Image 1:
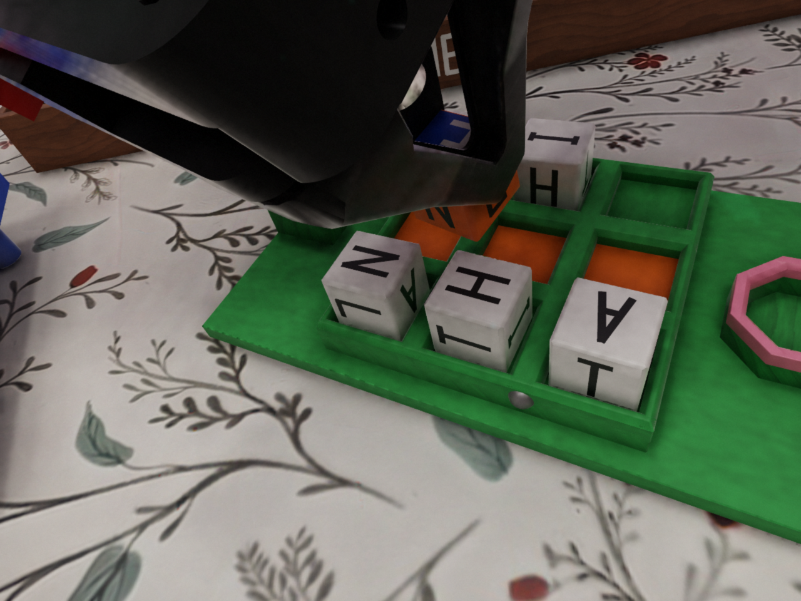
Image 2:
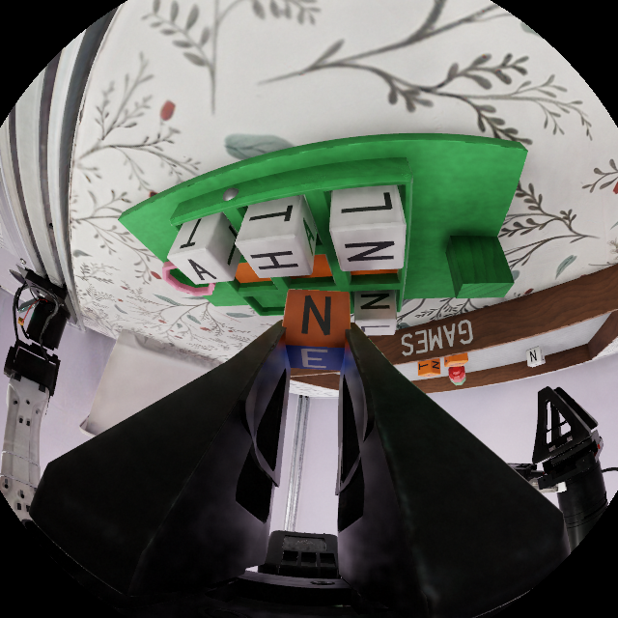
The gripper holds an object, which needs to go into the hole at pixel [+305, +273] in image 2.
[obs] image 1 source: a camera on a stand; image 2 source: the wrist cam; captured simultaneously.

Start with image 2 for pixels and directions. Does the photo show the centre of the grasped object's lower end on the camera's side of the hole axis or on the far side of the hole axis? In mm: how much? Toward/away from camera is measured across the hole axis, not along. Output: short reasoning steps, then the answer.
Image 2: leading end at [318, 306], hole at [305, 273]
Image 1: leading end at [467, 203], hole at [520, 244]
Let g be the gap along the axis, d the offset away from image 2's camera, and s the offset to the right in image 2
s ≈ 6.5 mm
In image 2 it looks 10.9 mm out along the axis: 0.83 g + 0.55 d - 0.02 s = 10.9
In image 1 it looks -12.8 mm across the axis (right is positive): 0.61 d - 0.79 s = -12.8
Solving: g = 21.6 mm, d = -12.6 mm
Final answer: camera's side, 12.6 mm
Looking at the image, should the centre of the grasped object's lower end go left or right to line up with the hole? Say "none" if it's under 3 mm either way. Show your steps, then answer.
Leading end at [318, 306], hole at [305, 273]
Gap along the axis ≈ 21.5 mm
Pushed straight in, it lands at [322, 257]
Its miss has a component of 15.6 px right
Scale that way ≈ 2.41 px/mm
Offset = 15.6 / 2.41 = 6.5 mm
Final answer: left
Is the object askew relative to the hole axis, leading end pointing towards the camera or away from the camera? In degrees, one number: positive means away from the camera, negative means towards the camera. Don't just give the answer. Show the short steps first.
Leading end at [318, 306]
20 mm back along its center line: [315, 359]
If it were straight, that would be at [313, 362]
The difference has a component of 2.5 px towards the camera
At about 0.76 px/mm, that's 2.5 / 0.76 = 3.3 mm
Its rear end leans asin(3.3 / 20) = 9° that way, so its leading end points away from the camera
Final answer: 9
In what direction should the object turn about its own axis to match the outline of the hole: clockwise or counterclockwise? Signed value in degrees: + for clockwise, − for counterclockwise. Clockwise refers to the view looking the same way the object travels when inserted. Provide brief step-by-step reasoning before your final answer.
Across its leading end, its midline runs from [290, 305] to [346, 307]
Matched to the hole, that would run from [291, 308] to [346, 303]
So it's rolled about 13° clockwise
Final answer: -13
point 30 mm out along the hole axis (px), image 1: [518, 156]
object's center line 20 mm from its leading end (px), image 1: [449, 143]
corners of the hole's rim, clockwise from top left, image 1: [495, 210], [573, 224], [549, 283], [466, 265]
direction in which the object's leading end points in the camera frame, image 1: [0.30, 0.53, 0.79]
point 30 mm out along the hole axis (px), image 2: [297, 338]
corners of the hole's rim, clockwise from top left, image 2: [270, 260], [325, 254], [336, 285], [289, 288]
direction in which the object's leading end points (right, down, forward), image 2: [0.07, -0.82, 0.57]
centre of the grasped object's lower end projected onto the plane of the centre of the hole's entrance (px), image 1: [474, 261]
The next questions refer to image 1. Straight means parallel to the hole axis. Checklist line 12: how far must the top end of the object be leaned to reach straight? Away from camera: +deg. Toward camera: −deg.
7°
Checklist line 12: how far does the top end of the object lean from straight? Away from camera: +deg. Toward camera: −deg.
-7°
